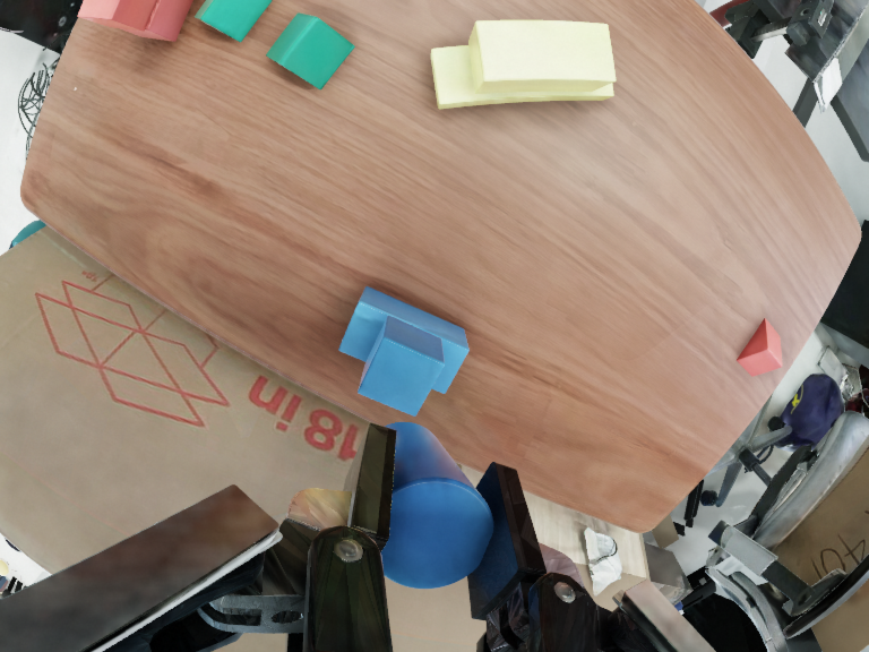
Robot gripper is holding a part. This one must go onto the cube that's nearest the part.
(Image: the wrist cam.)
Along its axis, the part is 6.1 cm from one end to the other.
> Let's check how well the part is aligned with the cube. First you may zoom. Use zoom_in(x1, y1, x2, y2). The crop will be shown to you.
zoom_in(180, 162, 670, 652)
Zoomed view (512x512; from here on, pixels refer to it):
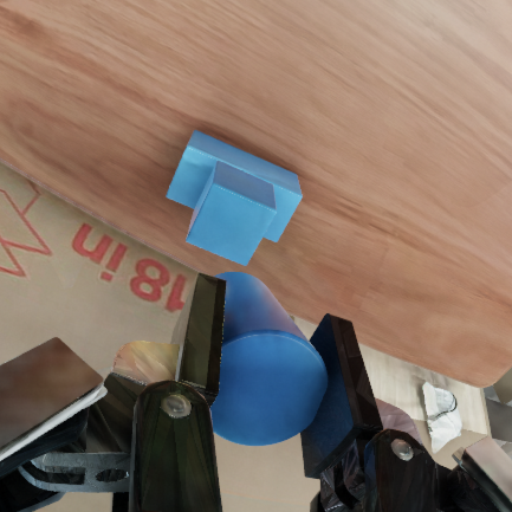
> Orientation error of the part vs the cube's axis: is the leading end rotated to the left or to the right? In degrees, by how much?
left, 6 degrees
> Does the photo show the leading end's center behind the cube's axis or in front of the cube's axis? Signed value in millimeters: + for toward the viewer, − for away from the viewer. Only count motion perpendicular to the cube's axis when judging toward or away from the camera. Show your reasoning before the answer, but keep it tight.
Leading end at (233, 312), cube at (230, 227)
Gap along the axis ≈ 40.6 mm
Pushed straight on, it lands at (236, 252)
Its miss has a component of 24.2 px away from the viewer
Scale that way ≈ 2.06 px/mm
Offset = 24.2 / 2.06 = 11.7 mm
Answer: -11.7
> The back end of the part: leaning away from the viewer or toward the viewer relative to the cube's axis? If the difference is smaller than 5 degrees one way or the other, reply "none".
toward
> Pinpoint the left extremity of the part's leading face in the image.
(189, 310)
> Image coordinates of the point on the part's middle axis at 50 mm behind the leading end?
(255, 372)
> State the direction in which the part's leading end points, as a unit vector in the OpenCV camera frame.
[-0.18, 0.02, 0.98]
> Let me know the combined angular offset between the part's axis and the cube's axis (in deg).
24 degrees
